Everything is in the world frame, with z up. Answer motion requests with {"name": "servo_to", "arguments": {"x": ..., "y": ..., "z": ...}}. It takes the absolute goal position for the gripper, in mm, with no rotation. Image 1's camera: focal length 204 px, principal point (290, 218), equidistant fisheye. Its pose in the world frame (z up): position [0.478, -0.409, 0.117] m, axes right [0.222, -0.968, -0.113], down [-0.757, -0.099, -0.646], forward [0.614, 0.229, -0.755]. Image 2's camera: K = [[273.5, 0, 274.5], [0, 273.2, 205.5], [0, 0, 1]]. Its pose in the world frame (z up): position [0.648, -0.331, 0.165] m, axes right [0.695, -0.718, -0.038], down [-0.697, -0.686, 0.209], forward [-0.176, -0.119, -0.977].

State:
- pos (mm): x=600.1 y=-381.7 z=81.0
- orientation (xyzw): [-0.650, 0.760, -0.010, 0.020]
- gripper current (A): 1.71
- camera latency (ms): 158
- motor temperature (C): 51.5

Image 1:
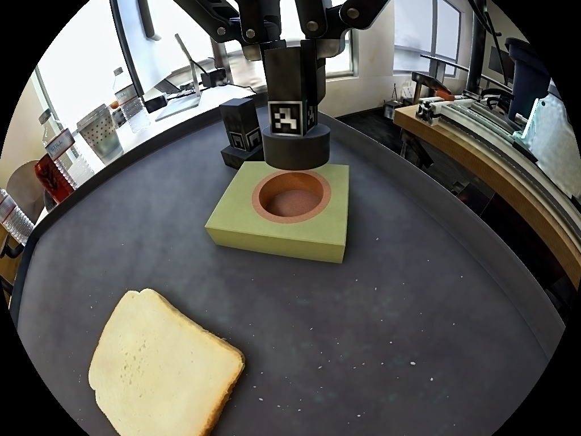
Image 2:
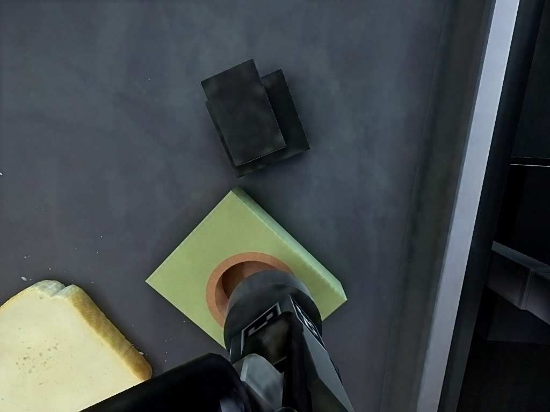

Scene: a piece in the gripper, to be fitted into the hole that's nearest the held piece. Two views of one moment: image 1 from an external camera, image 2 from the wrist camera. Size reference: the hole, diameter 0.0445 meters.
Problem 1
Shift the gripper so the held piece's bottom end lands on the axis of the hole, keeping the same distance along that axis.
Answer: {"name": "servo_to", "arguments": {"x": 588.7, "y": -377.8, "z": 81.0}}
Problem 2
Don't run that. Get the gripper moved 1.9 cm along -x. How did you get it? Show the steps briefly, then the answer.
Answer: Now at x=600.1 y=-381.7 z=81.0
Move by x=-19.0 y=0.0 z=0.0
x: 600.1 - 19.0 = 581.1
y: -381.7 + 0.0 = -381.7
z: 81.0 + 0.0 = 81.0
Answer: {"name": "servo_to", "arguments": {"x": 581.1, "y": -381.7, "z": 81.0}}
